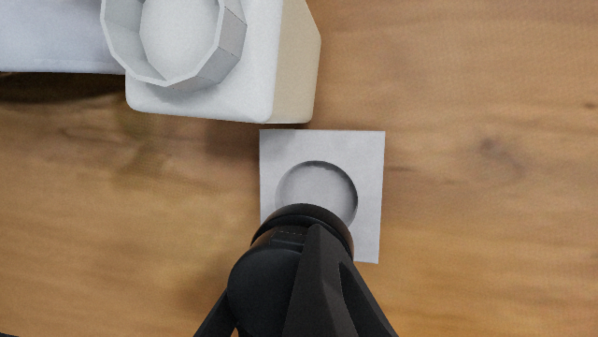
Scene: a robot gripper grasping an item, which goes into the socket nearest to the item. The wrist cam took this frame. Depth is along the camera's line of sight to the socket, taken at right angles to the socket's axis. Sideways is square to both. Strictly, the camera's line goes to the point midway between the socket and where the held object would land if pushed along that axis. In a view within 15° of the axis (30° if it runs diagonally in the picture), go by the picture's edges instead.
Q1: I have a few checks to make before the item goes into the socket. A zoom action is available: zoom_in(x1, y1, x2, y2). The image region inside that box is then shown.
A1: zoom_in(200, 67, 470, 337)
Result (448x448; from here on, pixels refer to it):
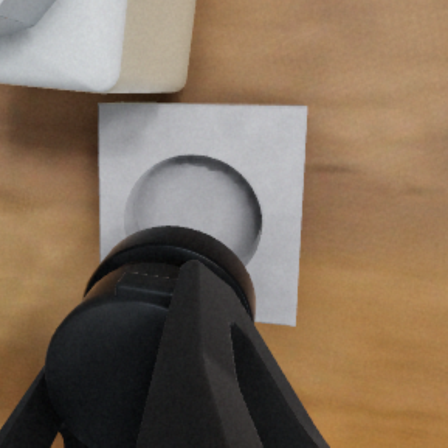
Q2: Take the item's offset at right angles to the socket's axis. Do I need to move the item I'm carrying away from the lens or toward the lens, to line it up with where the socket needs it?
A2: I need to move it toward the lens.
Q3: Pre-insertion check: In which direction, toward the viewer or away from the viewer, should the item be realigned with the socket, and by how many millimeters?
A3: Toward the viewer, 12.3 mm
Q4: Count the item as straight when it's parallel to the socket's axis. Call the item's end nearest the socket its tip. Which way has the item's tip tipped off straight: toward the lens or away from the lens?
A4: Toward the lens, by 5.5°.
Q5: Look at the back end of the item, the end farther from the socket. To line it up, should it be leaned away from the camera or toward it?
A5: Toward it
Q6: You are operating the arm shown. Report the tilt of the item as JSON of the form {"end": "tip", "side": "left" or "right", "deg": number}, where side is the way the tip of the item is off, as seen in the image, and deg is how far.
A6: {"end": "tip", "side": "left", "deg": 3.8}
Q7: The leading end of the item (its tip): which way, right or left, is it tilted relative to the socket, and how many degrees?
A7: Left, 3.8°
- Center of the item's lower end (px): (173, 299)
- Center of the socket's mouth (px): (191, 223)
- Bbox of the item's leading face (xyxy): [96, 224, 255, 368]
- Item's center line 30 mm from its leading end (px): (150, 373)
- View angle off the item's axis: 32.2°
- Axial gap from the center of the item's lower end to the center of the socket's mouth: 29.5 mm
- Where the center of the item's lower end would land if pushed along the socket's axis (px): (190, 262)
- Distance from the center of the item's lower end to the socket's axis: 13.6 mm
